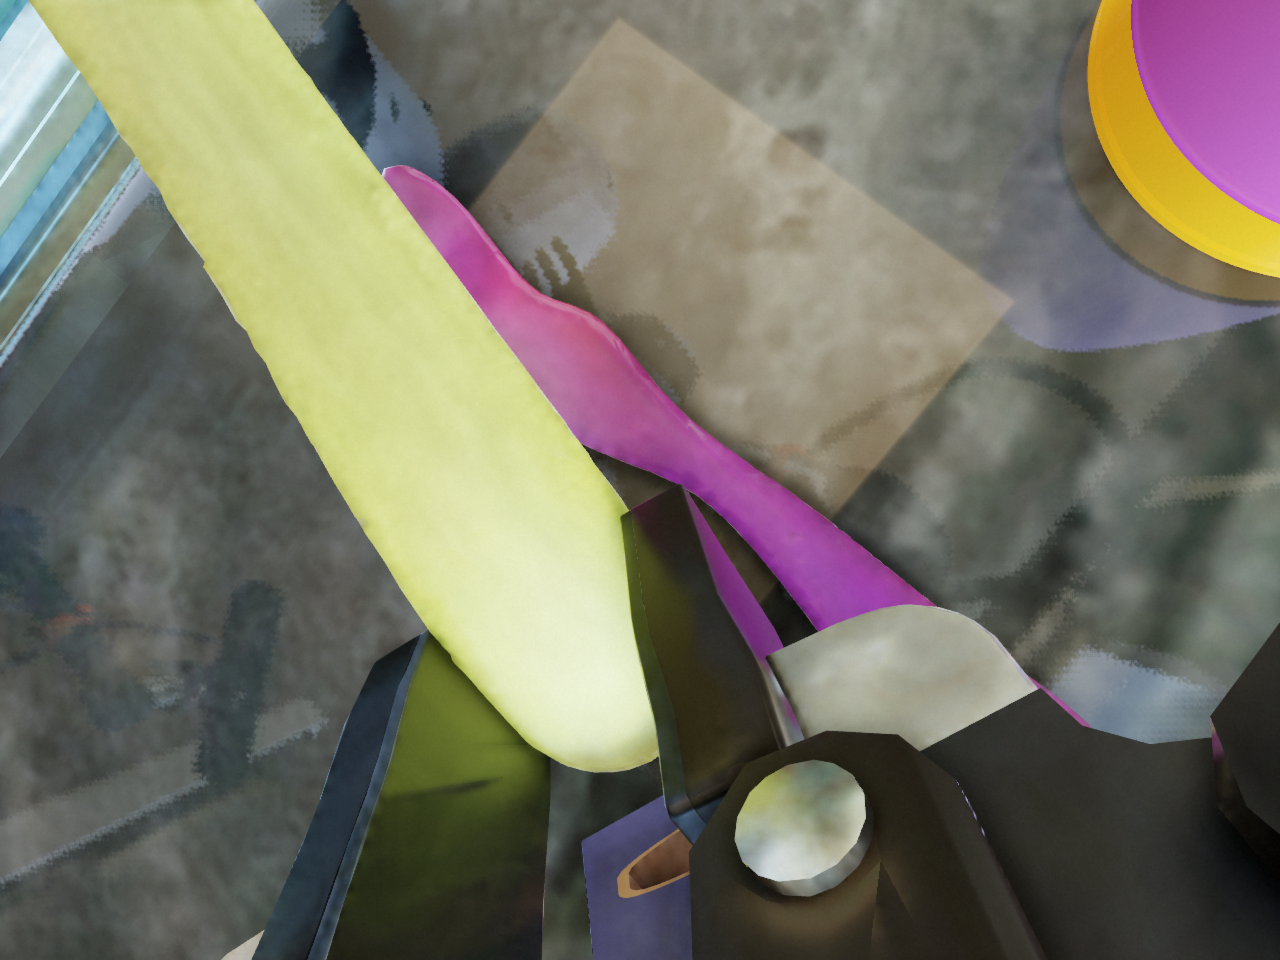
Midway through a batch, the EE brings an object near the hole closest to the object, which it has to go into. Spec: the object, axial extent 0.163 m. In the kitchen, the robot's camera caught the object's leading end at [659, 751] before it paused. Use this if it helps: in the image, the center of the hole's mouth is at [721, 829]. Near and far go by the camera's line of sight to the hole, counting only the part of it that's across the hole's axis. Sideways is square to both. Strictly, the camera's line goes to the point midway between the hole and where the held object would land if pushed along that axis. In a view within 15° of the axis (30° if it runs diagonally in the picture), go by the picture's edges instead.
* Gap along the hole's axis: 1.1 cm
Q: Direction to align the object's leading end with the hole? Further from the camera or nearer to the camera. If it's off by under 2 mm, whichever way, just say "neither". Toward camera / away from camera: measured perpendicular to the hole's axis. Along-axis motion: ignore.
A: Nearer
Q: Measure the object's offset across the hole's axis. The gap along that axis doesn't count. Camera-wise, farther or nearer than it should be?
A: Farther
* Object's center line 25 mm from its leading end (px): [536, 581]
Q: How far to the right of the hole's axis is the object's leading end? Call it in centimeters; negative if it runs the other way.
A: 0.0
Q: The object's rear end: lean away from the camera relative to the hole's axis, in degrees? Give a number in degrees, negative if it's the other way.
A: 1
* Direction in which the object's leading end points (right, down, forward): [0.49, 0.79, 0.36]
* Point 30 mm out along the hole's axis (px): [582, 637]
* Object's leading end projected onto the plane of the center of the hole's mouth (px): [704, 812]
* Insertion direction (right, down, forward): [0.48, 0.79, 0.38]
